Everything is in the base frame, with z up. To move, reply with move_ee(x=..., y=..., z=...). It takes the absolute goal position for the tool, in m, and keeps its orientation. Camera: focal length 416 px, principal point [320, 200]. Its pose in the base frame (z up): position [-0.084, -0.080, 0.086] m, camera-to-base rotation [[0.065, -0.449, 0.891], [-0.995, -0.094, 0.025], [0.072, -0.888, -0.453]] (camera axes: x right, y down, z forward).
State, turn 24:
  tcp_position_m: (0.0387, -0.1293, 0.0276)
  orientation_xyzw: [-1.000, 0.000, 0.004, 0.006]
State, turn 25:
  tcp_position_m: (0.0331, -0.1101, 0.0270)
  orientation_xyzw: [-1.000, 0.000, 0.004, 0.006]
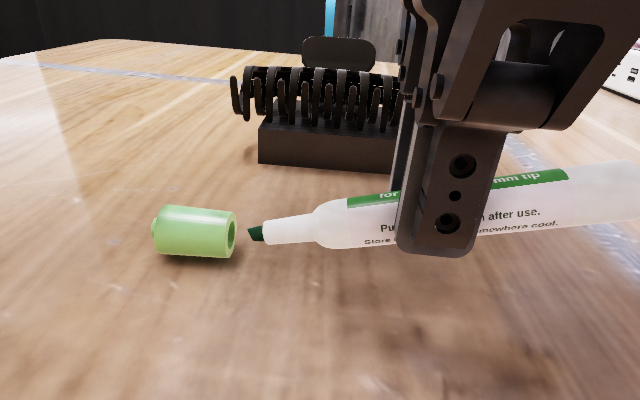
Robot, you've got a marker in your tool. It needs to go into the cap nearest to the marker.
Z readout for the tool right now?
0.0270 m

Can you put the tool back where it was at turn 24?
move_ee(x=0.0387, y=-0.1293, z=0.0276)
